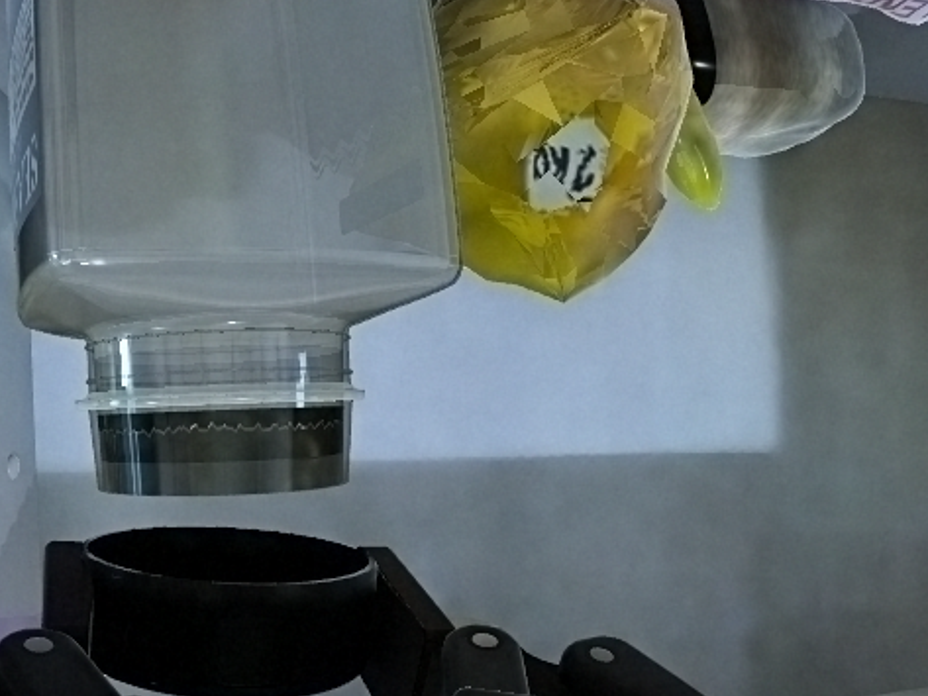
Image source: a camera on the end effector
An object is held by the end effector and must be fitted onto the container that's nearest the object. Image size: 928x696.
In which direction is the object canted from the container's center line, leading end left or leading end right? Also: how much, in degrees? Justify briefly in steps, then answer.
Leading end at (228, 550)
10 mm back along its center line: (225, 604)
If it were straight, that would be at (229, 604)
The difference has a component of 4.3 px left
At about 5.42 px/mm, that's 4.3 / 5.42 = 0.8 mm
Its tail end leans asin(0.8 / 10) = 5° that way, so its leading end points right
=> 5° right

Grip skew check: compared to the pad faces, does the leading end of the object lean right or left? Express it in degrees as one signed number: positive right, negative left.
0

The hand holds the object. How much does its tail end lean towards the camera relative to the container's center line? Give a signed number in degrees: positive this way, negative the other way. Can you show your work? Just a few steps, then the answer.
Leading end at (228, 550)
10 mm back along its center line: (225, 604)
If it were straight, that would be at (229, 604)
The difference has a component of 0.4 px farther from the camera
At about 1.15 px/mm, that's 0.4 / 1.15 = 0.3 mm
Its tail end leans asin(0.3 / 10) = 2° that way, so its leading end points closer to the camera
=> -2

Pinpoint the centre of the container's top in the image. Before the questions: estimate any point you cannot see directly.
(223, 484)

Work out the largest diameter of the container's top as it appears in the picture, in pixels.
253

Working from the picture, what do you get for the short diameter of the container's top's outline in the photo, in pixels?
21

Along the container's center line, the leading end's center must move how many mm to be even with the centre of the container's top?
11.3 mm

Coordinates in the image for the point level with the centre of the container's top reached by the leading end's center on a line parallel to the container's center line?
(226, 489)
